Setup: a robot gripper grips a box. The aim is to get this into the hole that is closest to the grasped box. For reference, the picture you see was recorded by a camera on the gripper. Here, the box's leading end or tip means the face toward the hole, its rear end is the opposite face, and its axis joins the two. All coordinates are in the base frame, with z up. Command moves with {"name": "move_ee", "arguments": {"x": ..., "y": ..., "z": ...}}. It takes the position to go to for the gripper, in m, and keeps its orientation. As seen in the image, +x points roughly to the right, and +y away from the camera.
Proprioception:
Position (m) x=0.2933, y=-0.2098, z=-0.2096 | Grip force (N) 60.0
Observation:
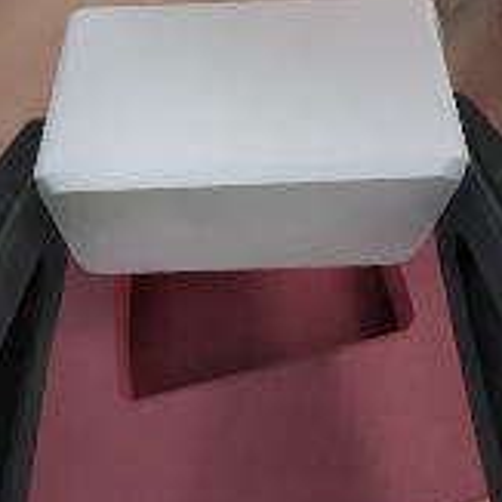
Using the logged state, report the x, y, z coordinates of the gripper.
x=0.2933, y=-0.2098, z=-0.2096
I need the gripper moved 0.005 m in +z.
{"name": "move_ee", "arguments": {"x": 0.2933, "y": -0.2098, "z": -0.2046}}
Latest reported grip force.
60.0 N
